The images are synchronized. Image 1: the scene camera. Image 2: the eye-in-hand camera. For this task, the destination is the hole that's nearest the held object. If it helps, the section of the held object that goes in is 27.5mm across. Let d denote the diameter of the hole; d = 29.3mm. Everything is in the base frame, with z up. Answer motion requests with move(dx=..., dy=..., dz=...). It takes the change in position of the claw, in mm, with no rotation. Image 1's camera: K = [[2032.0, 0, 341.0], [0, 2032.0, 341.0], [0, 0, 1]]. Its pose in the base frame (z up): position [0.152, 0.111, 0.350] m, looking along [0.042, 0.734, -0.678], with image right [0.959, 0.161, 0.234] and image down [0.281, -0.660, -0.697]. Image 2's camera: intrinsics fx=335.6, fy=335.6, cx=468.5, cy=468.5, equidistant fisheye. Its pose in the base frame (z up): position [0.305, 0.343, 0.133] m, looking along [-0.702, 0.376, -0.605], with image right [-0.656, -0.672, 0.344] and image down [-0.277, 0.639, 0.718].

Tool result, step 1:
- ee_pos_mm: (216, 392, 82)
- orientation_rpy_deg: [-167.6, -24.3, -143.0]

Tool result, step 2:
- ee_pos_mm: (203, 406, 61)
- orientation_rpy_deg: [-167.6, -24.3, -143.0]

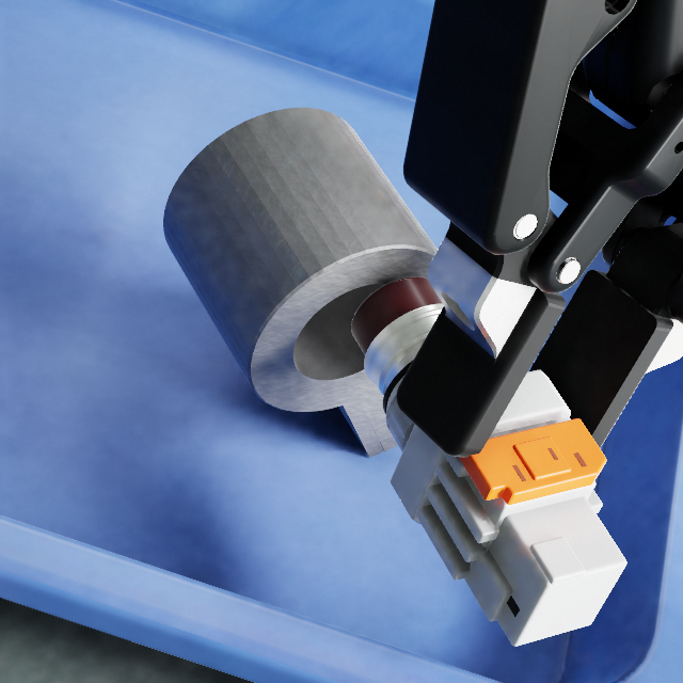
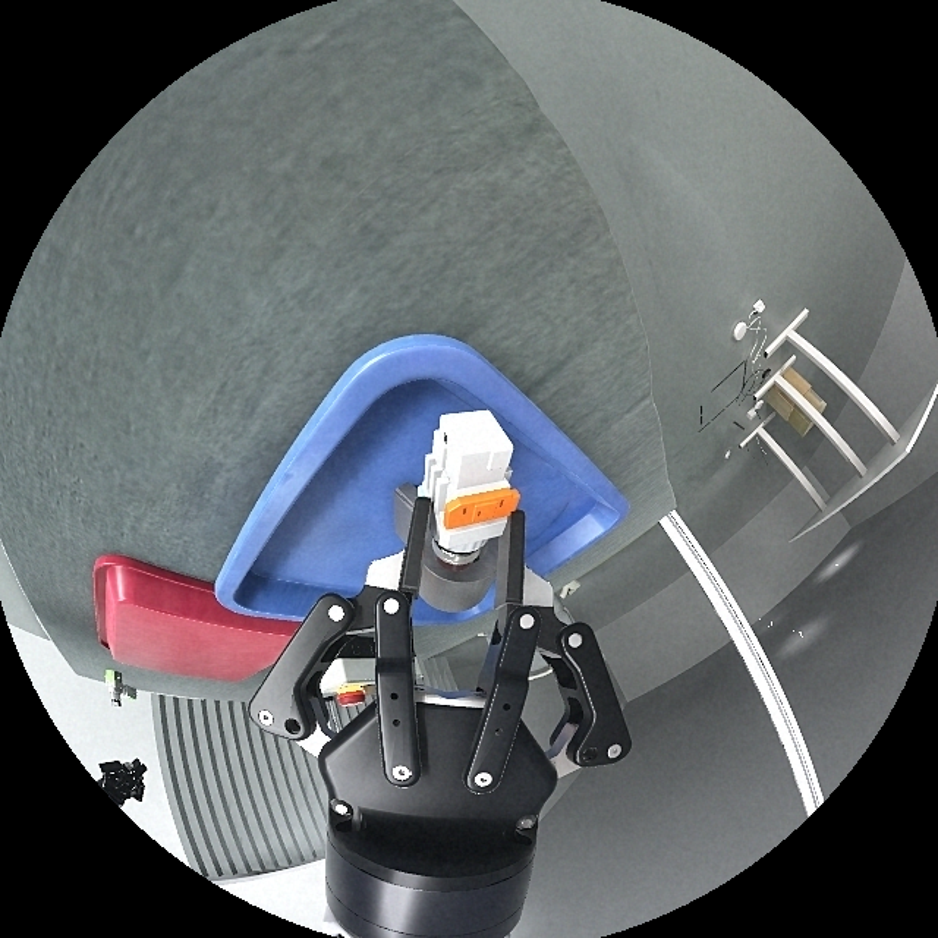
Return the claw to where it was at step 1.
move(dx=13, dy=-14, dz=21)
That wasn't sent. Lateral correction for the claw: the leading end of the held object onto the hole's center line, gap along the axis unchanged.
move(dx=-5, dy=-4, dz=-8)
